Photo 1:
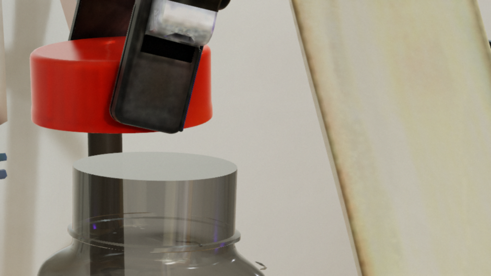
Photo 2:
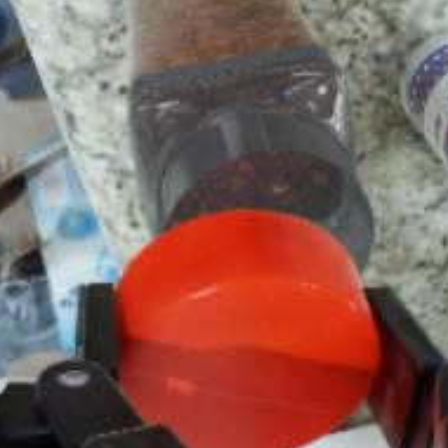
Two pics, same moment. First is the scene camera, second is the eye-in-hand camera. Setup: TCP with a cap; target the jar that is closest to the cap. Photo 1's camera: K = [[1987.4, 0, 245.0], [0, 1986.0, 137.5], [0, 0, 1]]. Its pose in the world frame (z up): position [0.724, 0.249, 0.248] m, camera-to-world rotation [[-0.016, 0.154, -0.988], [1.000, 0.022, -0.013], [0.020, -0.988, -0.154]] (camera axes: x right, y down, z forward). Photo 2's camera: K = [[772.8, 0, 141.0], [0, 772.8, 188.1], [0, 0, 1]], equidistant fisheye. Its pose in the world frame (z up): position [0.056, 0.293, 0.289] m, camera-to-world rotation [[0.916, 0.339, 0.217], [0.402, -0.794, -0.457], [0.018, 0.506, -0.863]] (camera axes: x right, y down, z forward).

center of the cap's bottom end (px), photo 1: (122, 119)
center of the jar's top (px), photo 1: (155, 165)
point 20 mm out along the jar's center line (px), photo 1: (156, 100)
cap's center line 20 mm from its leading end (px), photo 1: (120, 55)
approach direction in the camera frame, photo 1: [-0.02, 0.99, 0.15]
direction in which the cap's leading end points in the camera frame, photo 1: [0.03, 0.98, 0.19]
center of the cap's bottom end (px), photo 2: (235, 311)
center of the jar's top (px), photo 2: (269, 248)
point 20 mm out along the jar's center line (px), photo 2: (284, 303)
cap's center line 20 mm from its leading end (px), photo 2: (247, 378)
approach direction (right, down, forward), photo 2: [-0.02, -0.51, 0.86]
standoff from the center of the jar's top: 13 mm
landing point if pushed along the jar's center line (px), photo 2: (229, 275)
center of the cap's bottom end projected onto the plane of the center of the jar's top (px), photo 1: (122, 161)
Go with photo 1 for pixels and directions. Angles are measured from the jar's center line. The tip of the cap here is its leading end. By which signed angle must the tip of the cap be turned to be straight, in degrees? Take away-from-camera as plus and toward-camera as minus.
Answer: -2°
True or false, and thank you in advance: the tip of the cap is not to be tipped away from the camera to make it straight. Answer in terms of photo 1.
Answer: True
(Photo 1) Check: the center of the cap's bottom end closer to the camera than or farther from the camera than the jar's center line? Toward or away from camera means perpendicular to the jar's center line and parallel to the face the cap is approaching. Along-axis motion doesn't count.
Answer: farther
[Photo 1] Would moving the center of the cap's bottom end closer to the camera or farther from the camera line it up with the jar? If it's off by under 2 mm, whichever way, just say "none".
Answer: closer
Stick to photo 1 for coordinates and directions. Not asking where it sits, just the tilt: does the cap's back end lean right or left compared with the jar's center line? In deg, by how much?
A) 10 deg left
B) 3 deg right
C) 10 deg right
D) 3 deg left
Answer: D
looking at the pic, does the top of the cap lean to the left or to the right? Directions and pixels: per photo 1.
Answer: left
